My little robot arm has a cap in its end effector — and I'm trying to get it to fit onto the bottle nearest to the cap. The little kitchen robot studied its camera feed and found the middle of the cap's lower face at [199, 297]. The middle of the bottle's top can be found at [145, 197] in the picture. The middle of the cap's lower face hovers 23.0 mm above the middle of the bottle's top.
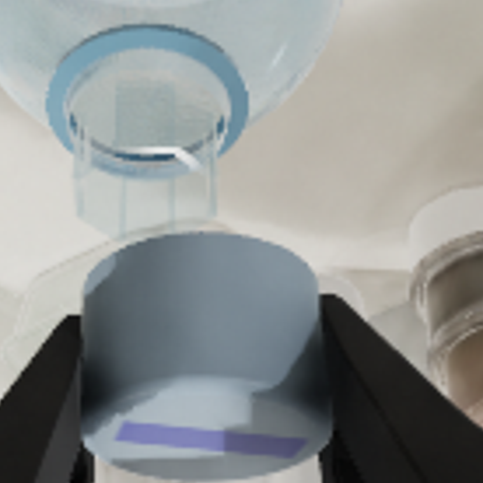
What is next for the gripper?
Tilt the cap's tail end 6 degrees closer to the camera, pivoting on its leading end. Move the cap 7.0 mm left and 7.6 mm farther from the camera. Then push it straight on.
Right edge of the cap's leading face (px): [318, 296]
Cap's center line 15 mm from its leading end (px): [205, 420]
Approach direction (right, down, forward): [0.02, -0.65, 0.76]
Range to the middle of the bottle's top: 13.2 cm
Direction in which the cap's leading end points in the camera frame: [0.01, -0.73, 0.68]
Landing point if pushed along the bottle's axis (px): [194, 160]
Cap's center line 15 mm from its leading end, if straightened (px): [204, 412]
